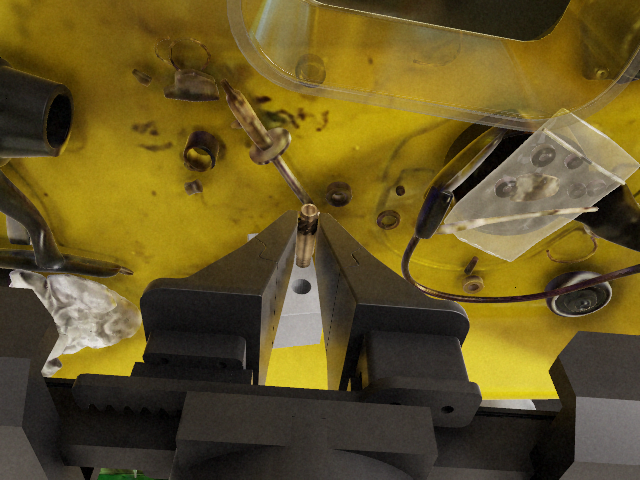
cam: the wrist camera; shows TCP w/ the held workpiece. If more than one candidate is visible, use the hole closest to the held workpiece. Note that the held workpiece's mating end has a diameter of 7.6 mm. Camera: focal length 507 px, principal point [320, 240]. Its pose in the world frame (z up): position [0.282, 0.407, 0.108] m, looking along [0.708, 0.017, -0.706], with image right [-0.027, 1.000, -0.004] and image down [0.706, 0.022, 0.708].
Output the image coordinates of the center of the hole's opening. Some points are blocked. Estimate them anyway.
[301, 286]
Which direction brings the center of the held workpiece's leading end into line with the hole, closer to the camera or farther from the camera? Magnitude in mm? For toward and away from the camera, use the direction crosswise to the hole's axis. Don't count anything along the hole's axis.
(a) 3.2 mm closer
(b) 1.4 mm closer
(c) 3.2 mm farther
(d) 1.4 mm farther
a
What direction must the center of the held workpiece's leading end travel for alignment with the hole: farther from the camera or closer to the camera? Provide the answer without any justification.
Closer
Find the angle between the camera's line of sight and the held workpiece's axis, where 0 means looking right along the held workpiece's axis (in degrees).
34°
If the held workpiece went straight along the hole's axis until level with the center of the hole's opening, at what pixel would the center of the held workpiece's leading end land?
[300, 280]
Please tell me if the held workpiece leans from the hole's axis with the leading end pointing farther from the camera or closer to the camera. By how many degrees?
Farther, 8°
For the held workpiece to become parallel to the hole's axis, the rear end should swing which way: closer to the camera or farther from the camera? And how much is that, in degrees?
Farther, 8°
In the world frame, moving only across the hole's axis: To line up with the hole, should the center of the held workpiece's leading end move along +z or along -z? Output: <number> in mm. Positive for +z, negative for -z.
3.3
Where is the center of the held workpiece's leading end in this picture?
[302, 261]
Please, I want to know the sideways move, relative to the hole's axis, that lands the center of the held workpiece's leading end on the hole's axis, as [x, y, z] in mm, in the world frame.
[0.0, 0.3, 3.3]
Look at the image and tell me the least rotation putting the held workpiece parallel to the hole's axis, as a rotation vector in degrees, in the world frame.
[-1, -8, 0]
